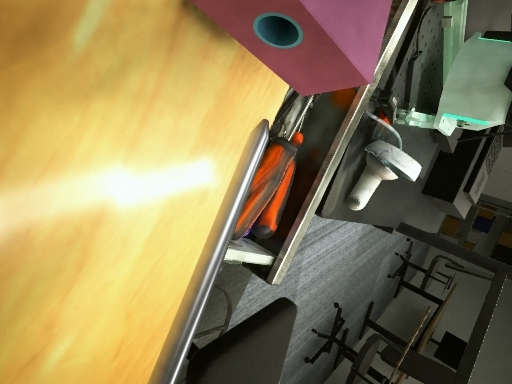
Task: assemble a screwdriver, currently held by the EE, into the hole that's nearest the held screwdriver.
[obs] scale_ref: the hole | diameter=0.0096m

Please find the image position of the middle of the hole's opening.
[277, 31]
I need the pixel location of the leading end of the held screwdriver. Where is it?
[265, 120]
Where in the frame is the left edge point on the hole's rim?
[257, 24]
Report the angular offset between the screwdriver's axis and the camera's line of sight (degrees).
58°
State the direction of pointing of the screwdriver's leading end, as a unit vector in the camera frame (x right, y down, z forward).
[0.34, -0.88, 0.33]
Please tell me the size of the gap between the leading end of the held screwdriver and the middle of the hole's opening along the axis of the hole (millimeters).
20.6 mm
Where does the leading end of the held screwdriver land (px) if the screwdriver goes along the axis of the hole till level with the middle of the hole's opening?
[290, 38]
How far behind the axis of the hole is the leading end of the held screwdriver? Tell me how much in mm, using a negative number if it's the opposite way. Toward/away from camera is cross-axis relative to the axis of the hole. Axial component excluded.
0.8
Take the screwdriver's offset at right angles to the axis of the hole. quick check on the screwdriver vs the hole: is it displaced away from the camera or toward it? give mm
away from the camera, 0.8 mm
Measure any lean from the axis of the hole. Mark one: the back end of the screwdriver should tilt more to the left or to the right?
right
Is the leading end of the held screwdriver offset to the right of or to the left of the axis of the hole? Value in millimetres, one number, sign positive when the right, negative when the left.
3.1
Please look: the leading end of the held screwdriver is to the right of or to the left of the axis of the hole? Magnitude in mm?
right, 3.1 mm
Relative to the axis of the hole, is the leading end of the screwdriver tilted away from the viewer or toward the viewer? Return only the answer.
away
